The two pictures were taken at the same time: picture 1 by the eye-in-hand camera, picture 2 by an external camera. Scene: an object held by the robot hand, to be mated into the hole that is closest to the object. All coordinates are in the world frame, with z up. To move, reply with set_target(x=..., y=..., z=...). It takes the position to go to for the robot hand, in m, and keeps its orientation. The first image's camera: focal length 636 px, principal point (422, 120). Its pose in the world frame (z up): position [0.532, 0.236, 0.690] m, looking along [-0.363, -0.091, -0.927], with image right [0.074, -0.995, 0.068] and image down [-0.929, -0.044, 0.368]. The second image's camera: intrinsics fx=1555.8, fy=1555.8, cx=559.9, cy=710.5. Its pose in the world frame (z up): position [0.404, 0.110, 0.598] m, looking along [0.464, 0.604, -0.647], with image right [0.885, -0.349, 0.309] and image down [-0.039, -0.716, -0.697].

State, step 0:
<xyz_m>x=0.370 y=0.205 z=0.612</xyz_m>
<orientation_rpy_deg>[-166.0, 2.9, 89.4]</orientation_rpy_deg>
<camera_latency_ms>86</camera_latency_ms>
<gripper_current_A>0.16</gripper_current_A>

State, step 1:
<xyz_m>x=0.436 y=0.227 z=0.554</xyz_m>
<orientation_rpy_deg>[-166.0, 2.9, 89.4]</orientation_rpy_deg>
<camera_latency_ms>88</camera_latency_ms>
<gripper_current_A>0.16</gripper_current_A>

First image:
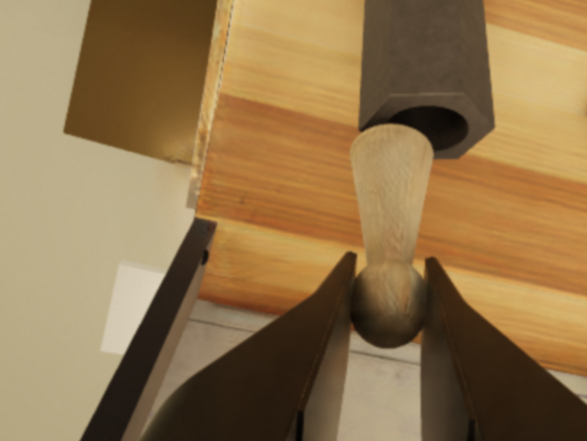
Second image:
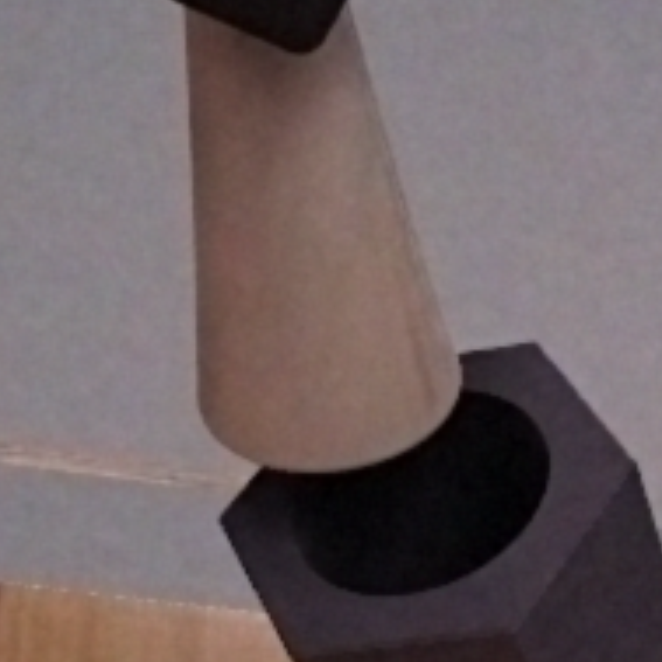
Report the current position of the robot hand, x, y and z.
x=0.436 y=0.227 z=0.554

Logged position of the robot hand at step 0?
x=0.370 y=0.205 z=0.612

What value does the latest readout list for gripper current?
0.16 A

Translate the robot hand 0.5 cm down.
set_target(x=0.436, y=0.227, z=0.549)
